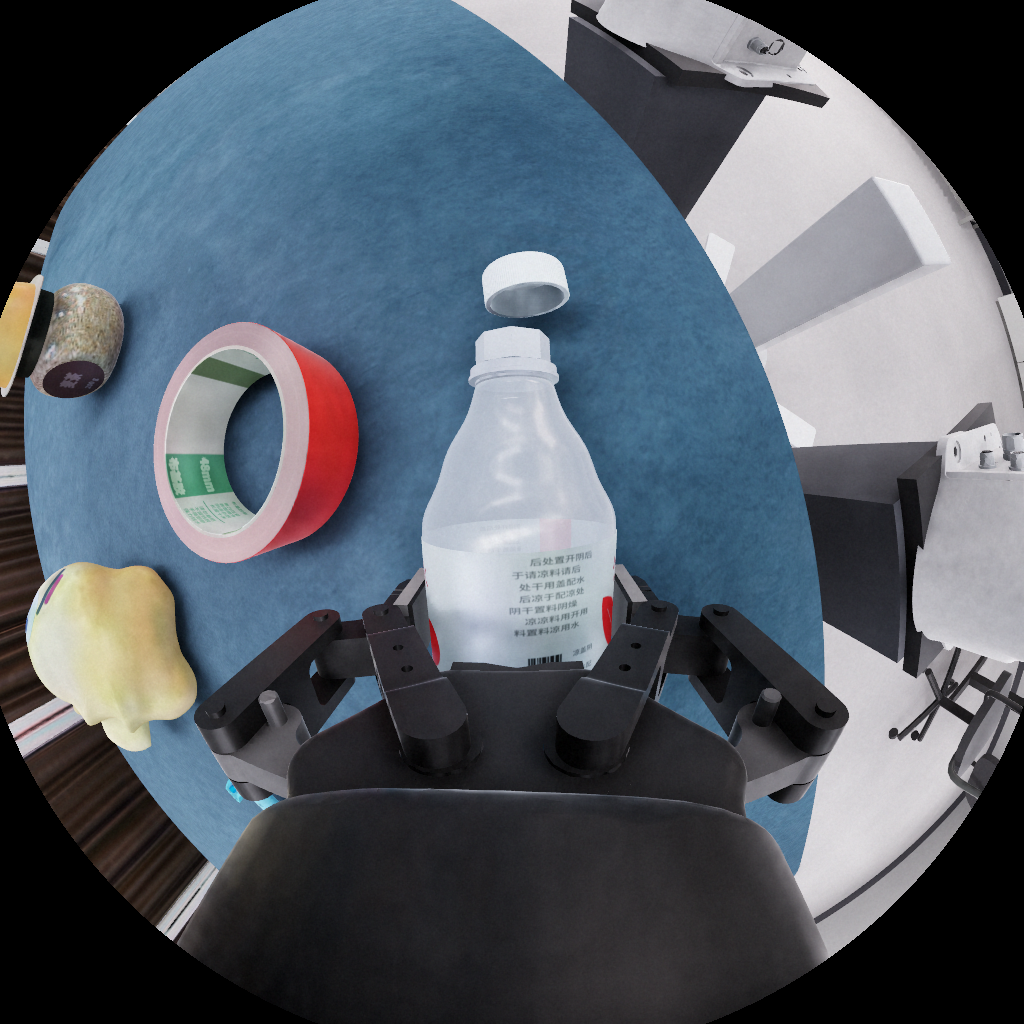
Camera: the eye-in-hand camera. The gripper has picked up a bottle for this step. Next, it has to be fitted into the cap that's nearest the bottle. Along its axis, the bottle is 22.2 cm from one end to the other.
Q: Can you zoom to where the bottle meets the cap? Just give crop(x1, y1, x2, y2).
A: crop(320, 210, 690, 580)
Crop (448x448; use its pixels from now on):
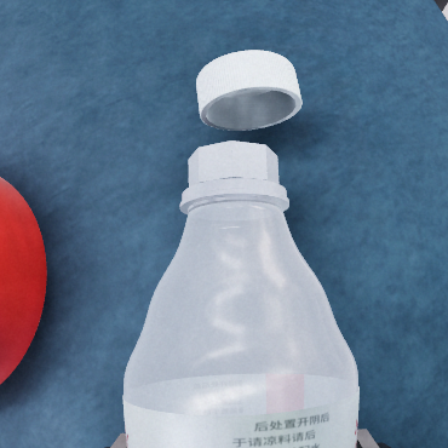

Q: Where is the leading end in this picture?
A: (232, 156)

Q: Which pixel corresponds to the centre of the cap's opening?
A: (251, 110)

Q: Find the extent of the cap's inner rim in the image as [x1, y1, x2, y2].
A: [206, 89, 295, 128]

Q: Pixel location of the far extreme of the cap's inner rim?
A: (252, 127)

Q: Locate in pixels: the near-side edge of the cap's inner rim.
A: (249, 90)

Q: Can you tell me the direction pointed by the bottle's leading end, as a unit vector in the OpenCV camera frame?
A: [-0.03, -0.99, -0.11]

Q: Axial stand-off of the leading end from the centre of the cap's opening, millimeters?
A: 15.4 mm

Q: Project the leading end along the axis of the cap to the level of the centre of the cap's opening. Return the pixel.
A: (226, 111)

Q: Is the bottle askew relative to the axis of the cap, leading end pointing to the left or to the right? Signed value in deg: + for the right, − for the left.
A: 6

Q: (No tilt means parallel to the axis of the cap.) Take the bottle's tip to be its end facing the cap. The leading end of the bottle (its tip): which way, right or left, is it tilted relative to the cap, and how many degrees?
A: Right, 6°

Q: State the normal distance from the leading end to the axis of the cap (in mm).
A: 7.9 mm
